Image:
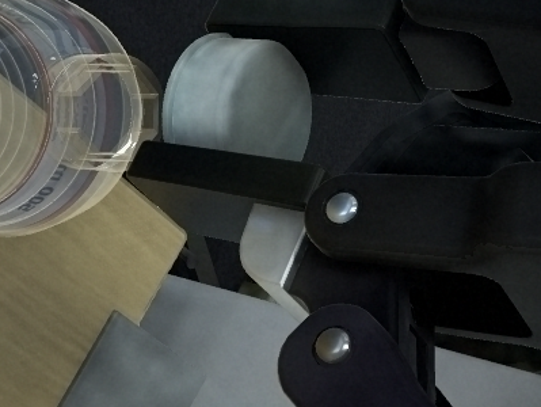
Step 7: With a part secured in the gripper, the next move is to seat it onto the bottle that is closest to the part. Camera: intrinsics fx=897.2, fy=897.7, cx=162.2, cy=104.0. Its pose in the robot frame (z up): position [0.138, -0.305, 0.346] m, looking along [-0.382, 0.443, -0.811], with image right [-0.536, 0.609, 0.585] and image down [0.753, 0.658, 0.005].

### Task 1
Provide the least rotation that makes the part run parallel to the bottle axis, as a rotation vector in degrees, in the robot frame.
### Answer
[11, 5, 0]
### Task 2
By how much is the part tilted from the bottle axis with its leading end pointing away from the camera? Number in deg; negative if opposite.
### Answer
-11.3
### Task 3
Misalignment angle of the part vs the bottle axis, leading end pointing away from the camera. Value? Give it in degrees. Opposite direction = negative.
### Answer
-11.3
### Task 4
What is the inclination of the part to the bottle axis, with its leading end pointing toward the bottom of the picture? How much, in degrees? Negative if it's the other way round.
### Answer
-2.8
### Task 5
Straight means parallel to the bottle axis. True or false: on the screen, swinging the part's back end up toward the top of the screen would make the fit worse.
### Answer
False
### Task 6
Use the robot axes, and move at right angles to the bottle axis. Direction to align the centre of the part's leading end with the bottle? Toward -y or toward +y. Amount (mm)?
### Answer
0.6 mm +y
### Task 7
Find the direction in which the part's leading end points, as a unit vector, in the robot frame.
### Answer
[0.09, -0.18, -0.98]
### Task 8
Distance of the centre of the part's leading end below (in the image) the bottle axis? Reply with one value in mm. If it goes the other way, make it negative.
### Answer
-0.3
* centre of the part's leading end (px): (216, 113)
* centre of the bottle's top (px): (118, 112)
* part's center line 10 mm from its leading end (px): (260, 117)
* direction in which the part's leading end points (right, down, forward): [-0.73, -0.06, 0.68]
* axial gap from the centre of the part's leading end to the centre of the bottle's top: 33.2 mm
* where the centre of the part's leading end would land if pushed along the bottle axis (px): (116, 111)
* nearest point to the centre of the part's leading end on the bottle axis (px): (218, 115)
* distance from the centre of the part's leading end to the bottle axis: 0.6 mm
